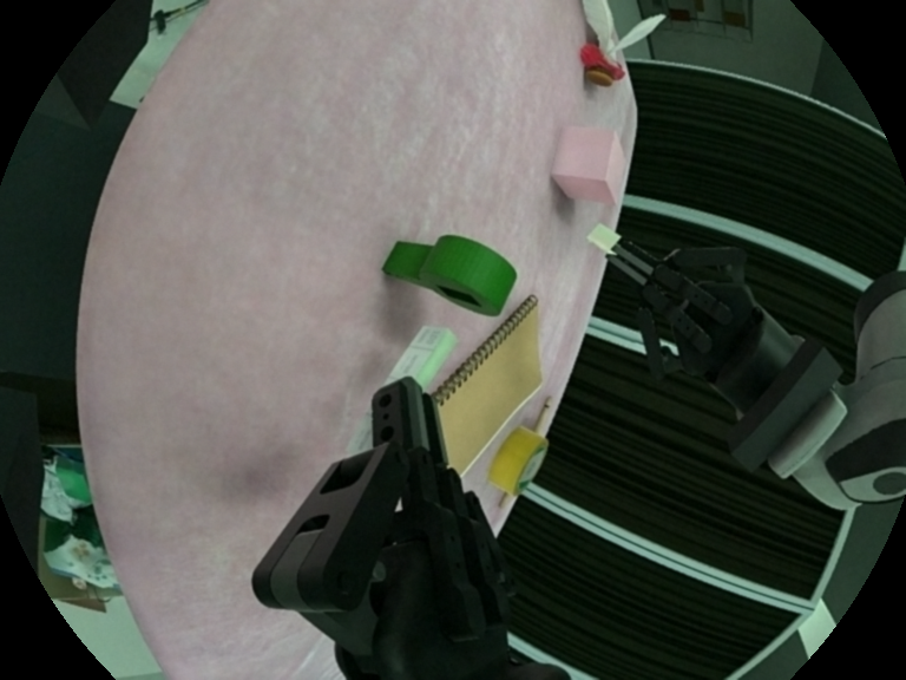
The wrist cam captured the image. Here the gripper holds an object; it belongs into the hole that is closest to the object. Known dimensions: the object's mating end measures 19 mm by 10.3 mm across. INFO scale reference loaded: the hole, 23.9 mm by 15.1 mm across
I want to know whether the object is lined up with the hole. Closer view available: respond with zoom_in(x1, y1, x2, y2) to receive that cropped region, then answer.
zoom_in(360, 270, 520, 430)
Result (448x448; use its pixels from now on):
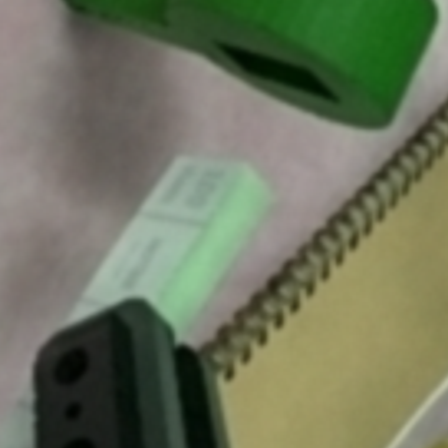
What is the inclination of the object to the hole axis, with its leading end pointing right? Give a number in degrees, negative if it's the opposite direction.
5
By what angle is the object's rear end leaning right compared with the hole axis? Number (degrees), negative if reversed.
-5
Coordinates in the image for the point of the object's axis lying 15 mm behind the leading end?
(183, 241)
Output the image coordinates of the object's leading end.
(225, 175)
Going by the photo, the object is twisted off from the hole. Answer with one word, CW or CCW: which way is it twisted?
CCW
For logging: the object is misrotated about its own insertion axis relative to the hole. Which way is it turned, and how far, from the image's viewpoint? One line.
counterclockwise 14 degrees
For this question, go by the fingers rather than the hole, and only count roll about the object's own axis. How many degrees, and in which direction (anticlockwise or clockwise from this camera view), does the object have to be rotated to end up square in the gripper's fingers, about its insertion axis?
6°, clockwise
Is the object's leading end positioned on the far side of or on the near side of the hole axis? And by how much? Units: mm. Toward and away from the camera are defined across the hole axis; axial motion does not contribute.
Unclear from this view: probably between 2.0 mm to the near side and 10.0 mm to the far side. I'd look again from closer, or from another side.
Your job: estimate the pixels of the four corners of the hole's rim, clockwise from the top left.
(208, 38), (310, 69), (344, 104), (246, 73)
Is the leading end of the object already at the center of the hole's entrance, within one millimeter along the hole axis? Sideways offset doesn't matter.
no
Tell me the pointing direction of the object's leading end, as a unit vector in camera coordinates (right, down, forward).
[0.48, -0.79, 0.38]
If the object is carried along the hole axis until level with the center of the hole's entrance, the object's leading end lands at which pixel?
(275, 75)
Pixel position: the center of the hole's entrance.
(275, 71)
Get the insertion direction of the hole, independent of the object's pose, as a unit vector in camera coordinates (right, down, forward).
[0.44, -0.89, 0.10]
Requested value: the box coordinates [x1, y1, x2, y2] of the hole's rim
[208, 38, 344, 104]
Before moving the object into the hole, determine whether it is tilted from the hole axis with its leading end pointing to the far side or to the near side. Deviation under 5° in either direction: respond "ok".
far side
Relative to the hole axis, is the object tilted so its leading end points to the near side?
no
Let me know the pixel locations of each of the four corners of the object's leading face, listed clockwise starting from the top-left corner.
(177, 155), (246, 162), (275, 196), (205, 187)
